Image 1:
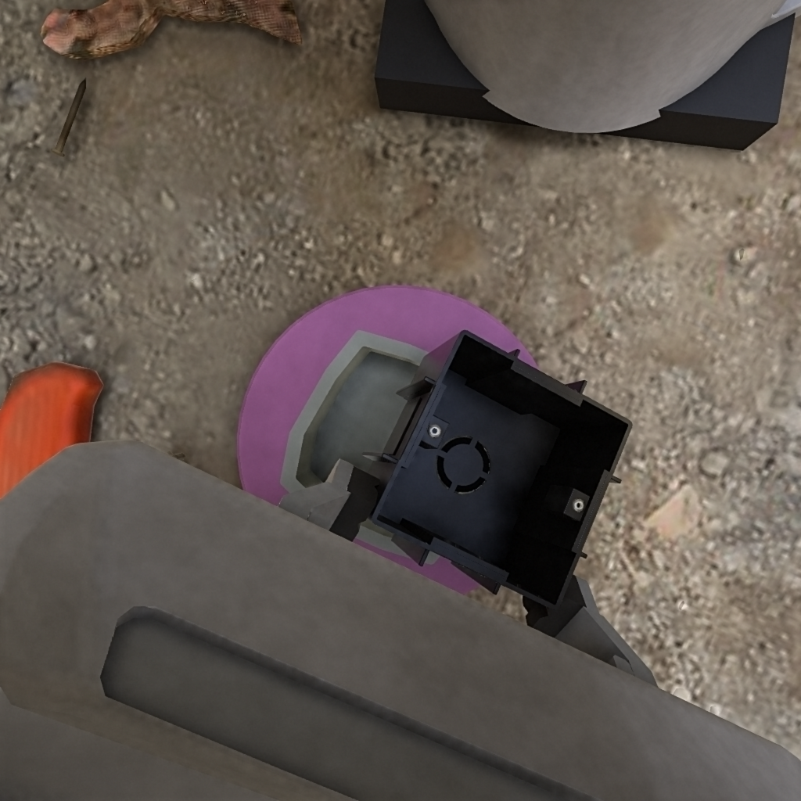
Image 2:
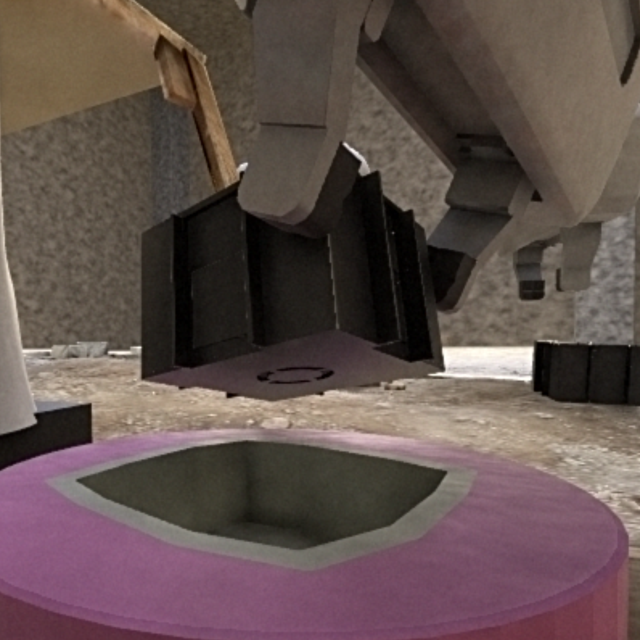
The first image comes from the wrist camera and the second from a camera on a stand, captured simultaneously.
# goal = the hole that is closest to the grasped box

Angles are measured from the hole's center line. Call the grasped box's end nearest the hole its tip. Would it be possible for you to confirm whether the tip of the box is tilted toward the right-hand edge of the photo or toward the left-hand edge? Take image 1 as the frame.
It is tilted toward the left-hand edge.
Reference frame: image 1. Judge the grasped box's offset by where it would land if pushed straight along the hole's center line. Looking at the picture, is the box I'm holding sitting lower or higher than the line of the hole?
lower
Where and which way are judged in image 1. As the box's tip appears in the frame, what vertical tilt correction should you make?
Tip tilted up
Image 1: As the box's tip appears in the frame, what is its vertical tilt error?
Tip tilted down
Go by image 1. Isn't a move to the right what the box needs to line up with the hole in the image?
No
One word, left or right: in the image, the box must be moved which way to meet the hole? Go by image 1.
left
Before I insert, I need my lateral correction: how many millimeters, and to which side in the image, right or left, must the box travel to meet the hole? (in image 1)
27.5 mm, left
